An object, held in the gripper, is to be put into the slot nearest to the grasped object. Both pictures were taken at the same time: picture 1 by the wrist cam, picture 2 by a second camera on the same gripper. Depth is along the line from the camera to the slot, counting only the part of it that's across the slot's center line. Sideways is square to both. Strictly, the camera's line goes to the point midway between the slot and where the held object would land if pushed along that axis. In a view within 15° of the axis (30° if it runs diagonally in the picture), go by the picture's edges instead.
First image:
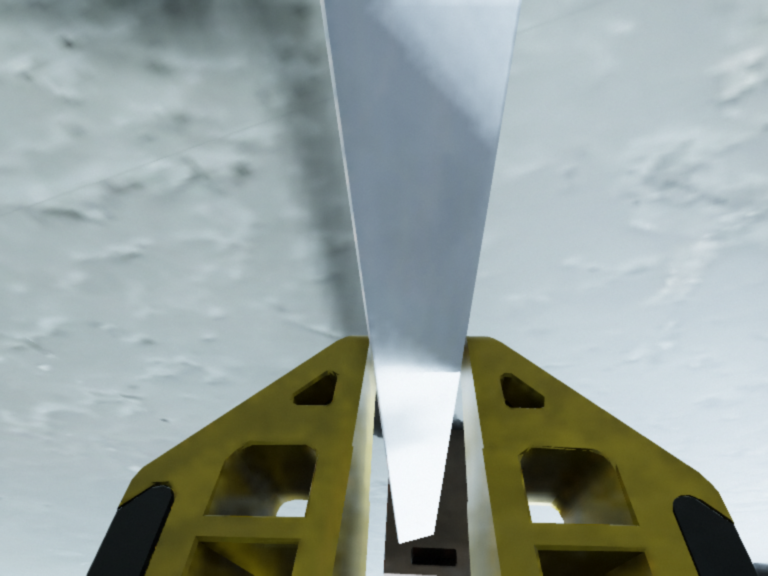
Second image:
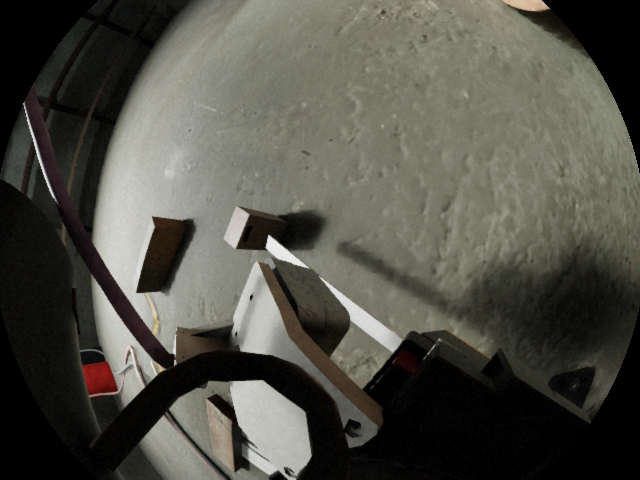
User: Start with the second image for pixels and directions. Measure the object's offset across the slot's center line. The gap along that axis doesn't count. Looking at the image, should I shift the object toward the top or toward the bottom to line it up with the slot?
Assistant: Shift it toward the bottom of the image.

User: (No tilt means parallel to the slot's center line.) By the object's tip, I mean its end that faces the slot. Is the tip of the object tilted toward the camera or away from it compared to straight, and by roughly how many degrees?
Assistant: Away from the camera, 6°

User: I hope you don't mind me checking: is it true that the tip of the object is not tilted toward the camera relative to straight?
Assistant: Yes

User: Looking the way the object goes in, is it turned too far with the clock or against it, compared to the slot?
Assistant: Against it

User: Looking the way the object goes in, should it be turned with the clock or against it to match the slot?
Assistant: With it

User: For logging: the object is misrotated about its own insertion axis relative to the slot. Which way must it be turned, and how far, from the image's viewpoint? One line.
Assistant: clockwise 17 degrees

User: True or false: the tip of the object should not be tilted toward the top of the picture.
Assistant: True

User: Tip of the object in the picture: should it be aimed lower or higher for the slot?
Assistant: lower

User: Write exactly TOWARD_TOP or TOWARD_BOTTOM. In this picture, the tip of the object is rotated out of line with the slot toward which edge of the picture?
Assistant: TOWARD_TOP
